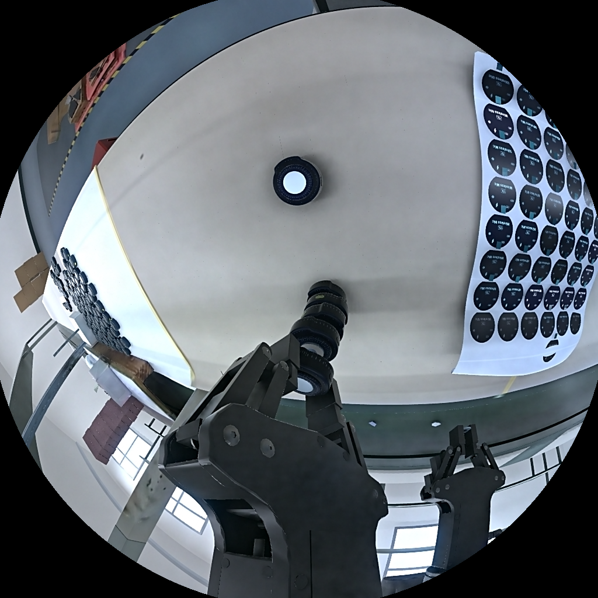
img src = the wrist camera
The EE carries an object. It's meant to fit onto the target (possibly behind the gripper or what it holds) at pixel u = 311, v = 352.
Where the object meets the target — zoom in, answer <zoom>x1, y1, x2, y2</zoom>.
<zoom>260, 320, 360, 420</zoom>
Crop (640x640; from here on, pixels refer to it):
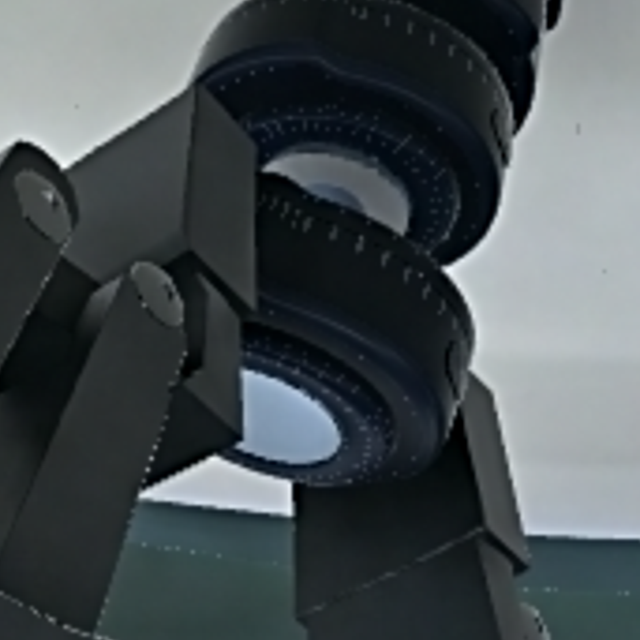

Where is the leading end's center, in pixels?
(300, 291)

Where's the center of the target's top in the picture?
(329, 210)

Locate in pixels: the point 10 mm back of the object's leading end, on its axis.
(258, 388)

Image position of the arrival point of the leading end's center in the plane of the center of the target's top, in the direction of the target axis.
(330, 198)

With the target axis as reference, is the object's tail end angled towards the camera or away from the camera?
Away

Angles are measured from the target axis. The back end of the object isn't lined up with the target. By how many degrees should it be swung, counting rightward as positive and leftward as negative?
+4°

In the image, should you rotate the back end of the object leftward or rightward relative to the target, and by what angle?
Rightward, 4°

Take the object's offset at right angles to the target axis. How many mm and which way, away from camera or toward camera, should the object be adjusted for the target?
1.7 mm away from the camera.

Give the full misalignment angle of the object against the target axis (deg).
6
